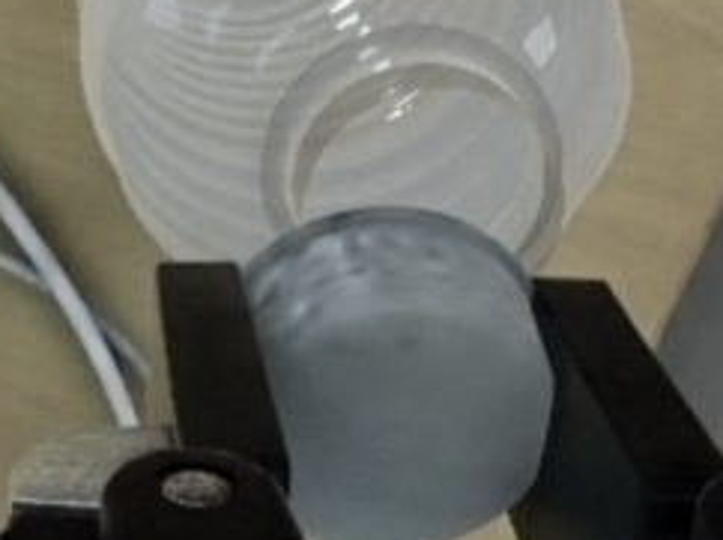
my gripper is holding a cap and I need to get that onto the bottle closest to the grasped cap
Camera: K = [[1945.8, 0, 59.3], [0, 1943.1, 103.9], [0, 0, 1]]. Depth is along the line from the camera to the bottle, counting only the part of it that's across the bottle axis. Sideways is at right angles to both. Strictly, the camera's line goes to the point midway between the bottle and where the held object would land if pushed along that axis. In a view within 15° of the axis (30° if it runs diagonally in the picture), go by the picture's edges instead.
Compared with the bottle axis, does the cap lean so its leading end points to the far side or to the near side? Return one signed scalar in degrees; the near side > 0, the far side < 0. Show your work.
Leading end at (374, 346)
10 mm back along its center line: (392, 419)
If it were straight, that would be at (395, 400)
The difference has a component of 16.9 px to the far side
At about 10.91 px/mm, that's 16.9 / 10.91 = 1.5 mm
Its rear end leans asin(1.5 / 10) = 9° that way, so its leading end points to the near side
=> 9
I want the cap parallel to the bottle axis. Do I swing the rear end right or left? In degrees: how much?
right, 5°
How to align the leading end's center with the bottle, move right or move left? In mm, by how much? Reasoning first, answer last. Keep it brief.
Leading end at (374, 346), bottle at (417, 183)
Gap along the axis ≈ 28.7 mm
Pushed straight on, it lands at (324, 219)
Its miss has a component of 99.0 px left
Scale that way ≈ 10.11 px/mm
Offset = 99.0 / 10.11 = 9.8 mm
=> right, 9.8 mm
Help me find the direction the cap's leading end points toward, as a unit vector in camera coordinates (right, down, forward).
[-0.01, -0.49, 0.87]
